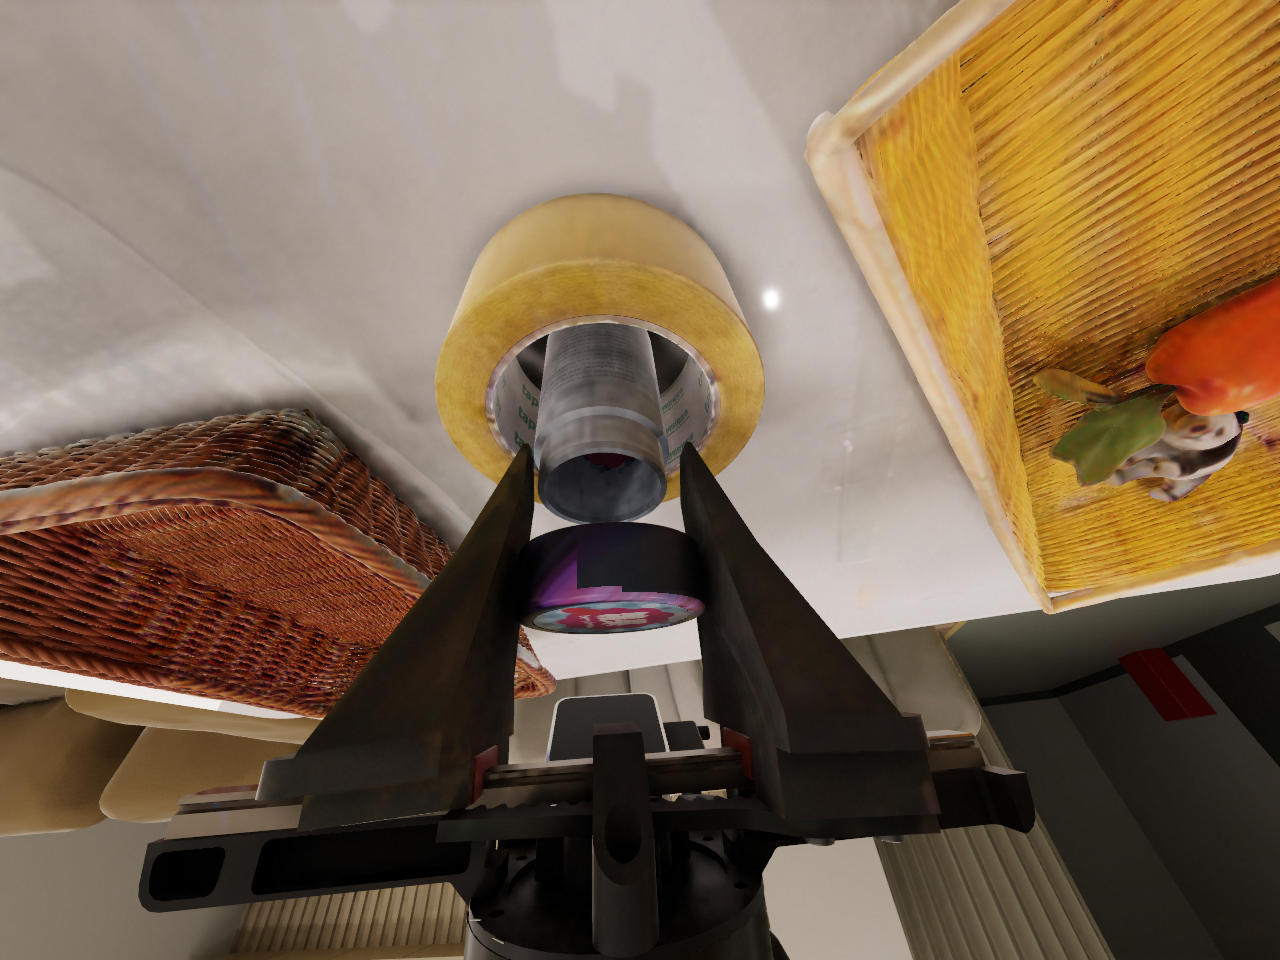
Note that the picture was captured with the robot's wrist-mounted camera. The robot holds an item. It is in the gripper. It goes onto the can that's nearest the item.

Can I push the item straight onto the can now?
Not yet. Tilt the item's rear end 10° toward the camera, pivoting on its leading end. Shift the item 1.6 mm left and 1.3 mm toward the camera. Then guide it straight on.
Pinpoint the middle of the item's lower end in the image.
(610, 555)
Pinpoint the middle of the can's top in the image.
(603, 491)
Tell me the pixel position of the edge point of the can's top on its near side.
(601, 446)
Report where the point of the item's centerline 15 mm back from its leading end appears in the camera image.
(612, 610)
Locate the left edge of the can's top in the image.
(537, 493)
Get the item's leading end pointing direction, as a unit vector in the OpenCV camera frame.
[-0.06, -0.87, 0.48]
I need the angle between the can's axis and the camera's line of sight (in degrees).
53°
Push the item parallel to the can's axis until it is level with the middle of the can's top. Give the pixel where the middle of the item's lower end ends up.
(608, 494)
